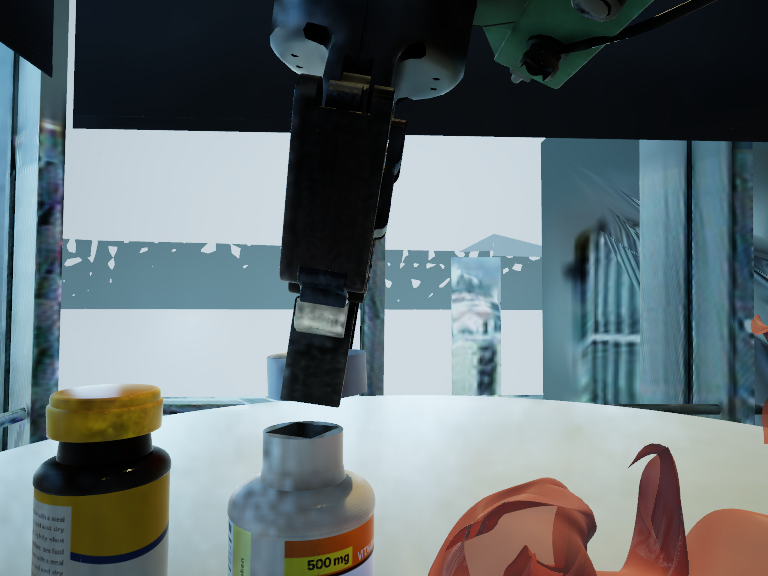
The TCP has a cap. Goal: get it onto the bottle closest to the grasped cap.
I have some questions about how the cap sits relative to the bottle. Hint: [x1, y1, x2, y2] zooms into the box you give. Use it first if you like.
[220, 310, 410, 500]
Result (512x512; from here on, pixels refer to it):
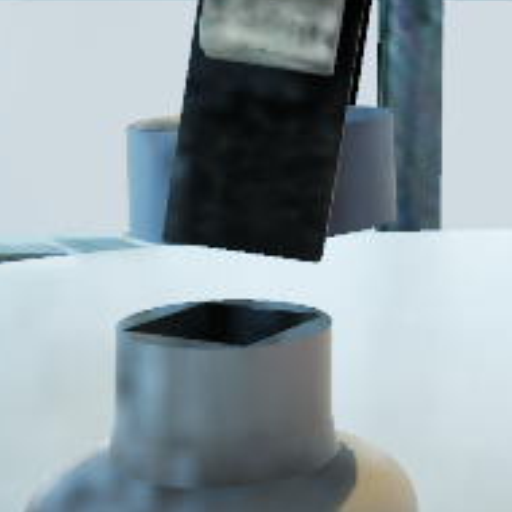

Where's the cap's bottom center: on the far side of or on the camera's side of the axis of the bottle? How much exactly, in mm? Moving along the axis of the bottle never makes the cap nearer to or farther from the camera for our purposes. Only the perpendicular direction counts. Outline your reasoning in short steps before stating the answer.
Bottom at (264, 221), bottle at (224, 322)
Gap along the axis ≈ 13.6 mm
Pushed straight on, it lands at (264, 314)
Its miss has a component of 7.2 px away from the camera
Scale that way ≈ 1.56 px/mm
Offset = 7.2 / 1.56 = 4.6 mm
=> Far side, 4.6 mm

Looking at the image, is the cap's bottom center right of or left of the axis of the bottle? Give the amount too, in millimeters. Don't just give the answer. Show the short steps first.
Bottom at (264, 221), bottle at (224, 322)
Gap along the axis ≈ 13.6 mm
Pushed straight on, it lands at (264, 314)
Its miss has a component of 39.3 px right
Scale that way ≈ 6.9 px/mm
Offset = 39.3 / 6.9 = 5.7 mm
=> Right, 5.7 mm

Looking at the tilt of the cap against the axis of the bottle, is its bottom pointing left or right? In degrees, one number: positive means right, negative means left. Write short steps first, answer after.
Bottom at (264, 221)
10 mm back along its center line: (261, 154)
If it were straight, that would be at (265, 154)
The difference has a component of 3.3 px left
At about 6.77 px/mm, that's 3.3 / 6.77 = 0.5 mm
Its tail end leans asin(0.5 / 10) = 3° that way, so its bottom points right
=> 3
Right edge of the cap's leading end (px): (396, 212)
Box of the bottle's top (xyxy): [115, 299, 332, 349]
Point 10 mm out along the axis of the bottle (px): (225, 252)
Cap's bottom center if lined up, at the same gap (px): (225, 227)
